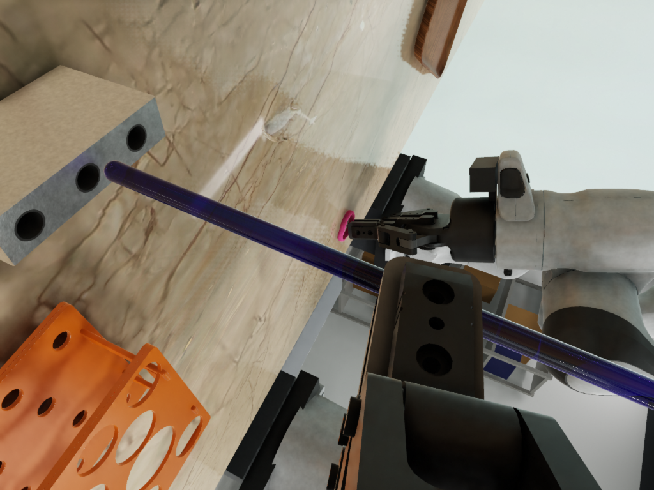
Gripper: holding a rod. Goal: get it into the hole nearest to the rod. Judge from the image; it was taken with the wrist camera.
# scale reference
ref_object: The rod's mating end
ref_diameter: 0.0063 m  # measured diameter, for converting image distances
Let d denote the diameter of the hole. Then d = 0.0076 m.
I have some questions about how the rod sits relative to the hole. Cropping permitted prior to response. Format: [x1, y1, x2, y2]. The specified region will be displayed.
[30, 90, 170, 230]
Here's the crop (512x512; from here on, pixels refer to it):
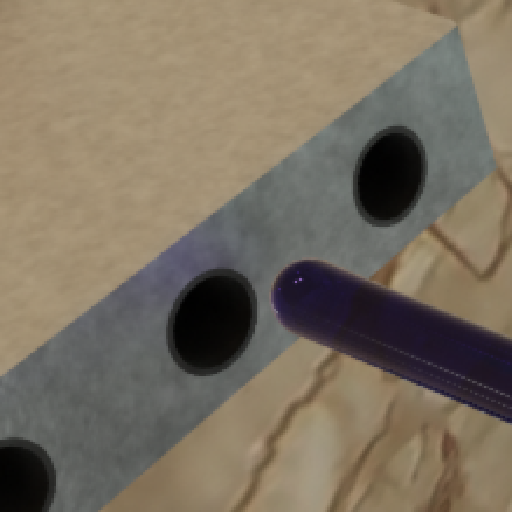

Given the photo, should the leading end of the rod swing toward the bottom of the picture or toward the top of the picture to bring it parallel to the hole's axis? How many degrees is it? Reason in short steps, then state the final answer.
Leading end at (283, 286)
20 mm back along its center line: (486, 370)
If it were straight, that would be at (486, 365)
The difference has a component of 4.7 px toward the bottom of the picture
At about 13.02 px/mm, that's 4.7 / 13.02 = 0.4 mm
Its tail end leans asin(0.4 / 20) = 1° that way, so its leading end points toward the top of the picture
Final answer: down, 1°

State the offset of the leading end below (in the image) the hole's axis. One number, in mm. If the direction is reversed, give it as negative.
-4.7

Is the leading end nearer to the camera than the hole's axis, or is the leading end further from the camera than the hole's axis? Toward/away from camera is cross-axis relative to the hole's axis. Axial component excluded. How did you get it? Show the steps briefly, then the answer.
Leading end at (283, 286), hole at (213, 322)
Gap along the axis ≈ 2.3 mm
Pushed straight in, it lands at (260, 277)
Its miss has a component of 26.6 px further from the camera
Scale that way ≈ 9.48 px/mm
Offset = 26.6 / 9.48 = 2.8 mm
Final answer: further
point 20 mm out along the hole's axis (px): (418, 404)
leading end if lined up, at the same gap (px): (235, 331)
